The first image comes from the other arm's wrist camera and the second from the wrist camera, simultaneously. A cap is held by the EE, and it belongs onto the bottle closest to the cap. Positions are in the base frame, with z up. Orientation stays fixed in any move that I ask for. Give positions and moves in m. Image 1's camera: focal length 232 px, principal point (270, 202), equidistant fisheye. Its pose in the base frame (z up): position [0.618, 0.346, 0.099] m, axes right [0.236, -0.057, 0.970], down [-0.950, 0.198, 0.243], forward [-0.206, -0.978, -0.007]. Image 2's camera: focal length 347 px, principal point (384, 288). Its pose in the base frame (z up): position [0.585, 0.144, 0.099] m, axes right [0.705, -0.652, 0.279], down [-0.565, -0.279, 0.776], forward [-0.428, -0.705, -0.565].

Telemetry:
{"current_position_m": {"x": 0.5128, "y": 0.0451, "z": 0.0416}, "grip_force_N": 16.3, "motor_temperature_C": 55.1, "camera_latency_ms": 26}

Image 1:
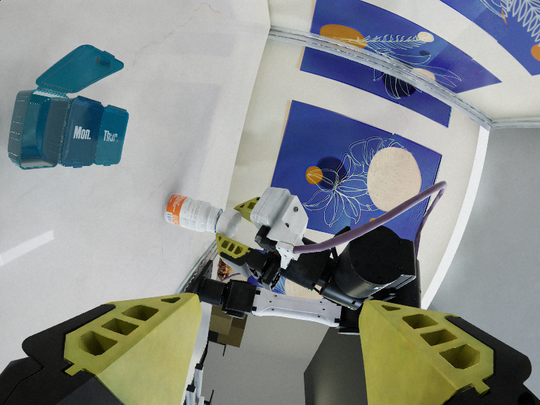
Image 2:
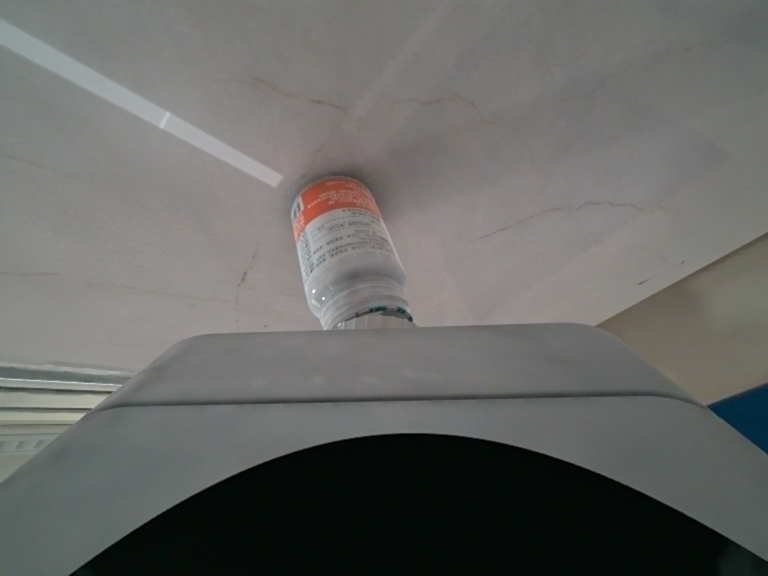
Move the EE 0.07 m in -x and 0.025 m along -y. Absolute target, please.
{"x": 0.4428, "y": 0.0201, "z": 0.0416}
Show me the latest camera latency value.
26 ms
